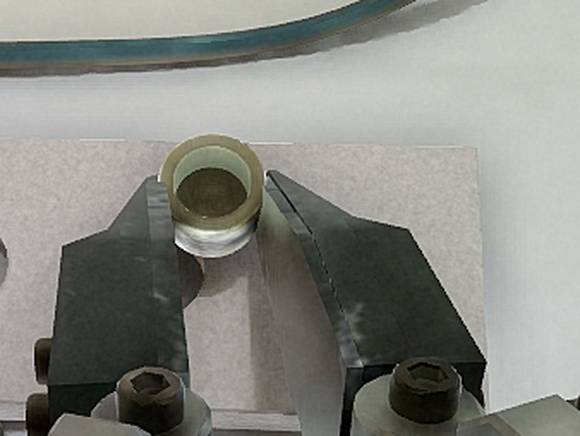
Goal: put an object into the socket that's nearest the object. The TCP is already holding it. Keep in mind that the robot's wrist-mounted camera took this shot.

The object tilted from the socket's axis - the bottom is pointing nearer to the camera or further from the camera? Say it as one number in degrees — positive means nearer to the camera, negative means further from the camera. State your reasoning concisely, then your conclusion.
Bottom at (210, 215)
10 mm back along its center line: (212, 186)
If it were straight, that would be at (210, 187)
The difference has a component of 1.2 px further from the camera
At about 6.68 px/mm, that's 1.2 / 6.68 = 0.2 mm
Its upper end leans asin(0.2 / 10) = 1° that way, so its bottom points nearer to the camera
So: 1
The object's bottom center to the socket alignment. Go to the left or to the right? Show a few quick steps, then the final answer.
Bottom at (210, 215), socket at (155, 270)
Gap along the axis ≈ 9.5 mm
Pushed straight in, it lands at (210, 238)
Its miss has a component of 57.9 px to the right
Scale that way ≈ 6.33 px/mm
Offset = 57.9 / 6.33 = 9.1 mm
So: left
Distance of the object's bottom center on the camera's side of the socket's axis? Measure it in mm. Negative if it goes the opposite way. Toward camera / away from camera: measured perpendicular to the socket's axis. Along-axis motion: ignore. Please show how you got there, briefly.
Bottom at (210, 215), socket at (155, 270)
Gap along the axis ≈ 9.5 mm
Pushed straight in, it lands at (210, 238)
Its miss has a component of 27.2 px further from the camera
Scale that way ≈ 5.96 px/mm
Offset = 27.2 / 5.96 = 4.6 mm
So: -4.6
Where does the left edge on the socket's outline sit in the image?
(106, 275)
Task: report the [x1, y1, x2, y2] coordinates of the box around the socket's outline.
[106, 225, 204, 317]
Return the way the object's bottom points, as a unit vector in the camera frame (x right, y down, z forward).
[0.03, 0.29, 0.96]
